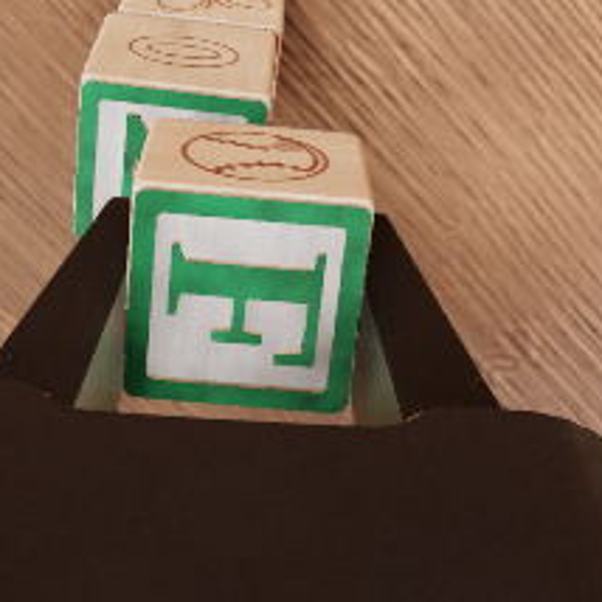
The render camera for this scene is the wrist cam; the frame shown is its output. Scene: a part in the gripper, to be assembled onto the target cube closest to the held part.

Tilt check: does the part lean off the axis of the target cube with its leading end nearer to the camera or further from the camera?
Further
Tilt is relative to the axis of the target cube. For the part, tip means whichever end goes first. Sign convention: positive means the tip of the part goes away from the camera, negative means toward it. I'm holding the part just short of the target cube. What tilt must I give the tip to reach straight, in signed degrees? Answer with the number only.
-9
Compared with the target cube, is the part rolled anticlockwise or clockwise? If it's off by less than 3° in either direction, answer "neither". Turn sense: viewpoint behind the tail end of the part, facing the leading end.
neither
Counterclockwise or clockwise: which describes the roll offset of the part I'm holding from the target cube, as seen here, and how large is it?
Counterclockwise, 2°.
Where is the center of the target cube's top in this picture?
[167, 173]
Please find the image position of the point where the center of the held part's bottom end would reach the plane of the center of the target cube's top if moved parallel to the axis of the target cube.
[251, 169]
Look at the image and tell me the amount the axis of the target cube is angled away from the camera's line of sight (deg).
29
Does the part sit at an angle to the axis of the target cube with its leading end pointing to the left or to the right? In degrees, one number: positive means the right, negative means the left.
0
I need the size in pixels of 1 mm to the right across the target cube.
6.4
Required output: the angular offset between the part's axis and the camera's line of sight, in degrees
22
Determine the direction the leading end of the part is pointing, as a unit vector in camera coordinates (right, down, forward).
[0.02, -0.27, 0.96]
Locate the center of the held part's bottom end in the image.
[247, 218]
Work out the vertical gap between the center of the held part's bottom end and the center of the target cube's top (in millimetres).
15.1
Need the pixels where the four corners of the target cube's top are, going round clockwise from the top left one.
[80, 79], [269, 102], [248, 262], [72, 240]
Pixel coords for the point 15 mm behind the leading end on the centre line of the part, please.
[245, 259]
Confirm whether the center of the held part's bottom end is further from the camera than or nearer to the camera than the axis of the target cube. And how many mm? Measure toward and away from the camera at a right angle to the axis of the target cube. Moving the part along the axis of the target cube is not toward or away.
3.0 mm nearer
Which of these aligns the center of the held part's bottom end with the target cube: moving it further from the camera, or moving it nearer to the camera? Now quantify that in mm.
3.0 mm further
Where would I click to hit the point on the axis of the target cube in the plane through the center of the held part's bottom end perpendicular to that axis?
[156, 222]
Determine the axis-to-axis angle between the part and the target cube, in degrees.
9
